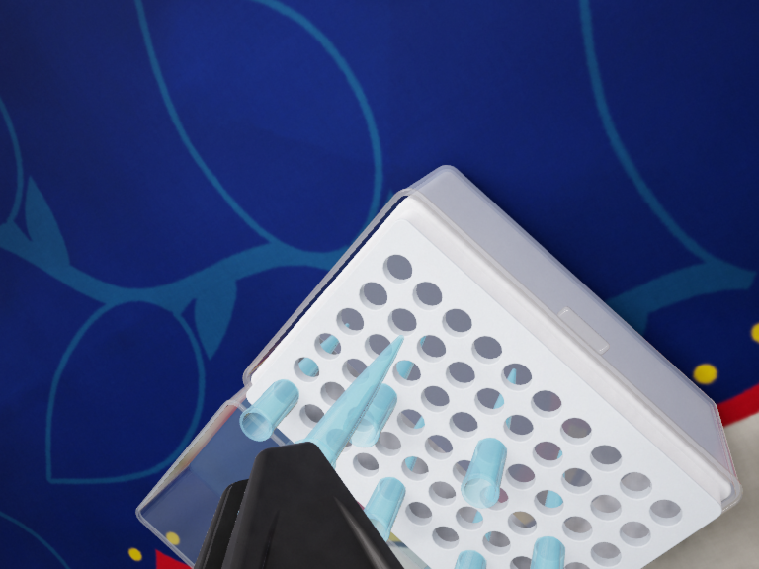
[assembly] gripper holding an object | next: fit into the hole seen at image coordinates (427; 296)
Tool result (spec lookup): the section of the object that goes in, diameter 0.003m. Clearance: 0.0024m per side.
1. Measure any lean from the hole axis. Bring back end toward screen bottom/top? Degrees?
Toward screen top, 3°
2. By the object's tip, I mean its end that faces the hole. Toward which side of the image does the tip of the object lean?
Right
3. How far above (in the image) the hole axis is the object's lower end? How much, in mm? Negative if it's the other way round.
-3.8
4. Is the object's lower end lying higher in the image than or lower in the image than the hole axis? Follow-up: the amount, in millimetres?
3.8 mm lower
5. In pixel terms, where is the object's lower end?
(401, 337)
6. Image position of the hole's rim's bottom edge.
(426, 310)
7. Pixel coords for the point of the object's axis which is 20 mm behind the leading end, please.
(373, 376)
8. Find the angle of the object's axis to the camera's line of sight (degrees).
31
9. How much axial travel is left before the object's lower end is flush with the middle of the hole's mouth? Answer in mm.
19.3 mm
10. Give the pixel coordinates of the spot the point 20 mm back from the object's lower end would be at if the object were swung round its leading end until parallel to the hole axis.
(376, 372)
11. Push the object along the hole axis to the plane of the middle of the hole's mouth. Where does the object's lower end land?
(421, 309)
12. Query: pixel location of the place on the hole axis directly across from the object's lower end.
(407, 323)
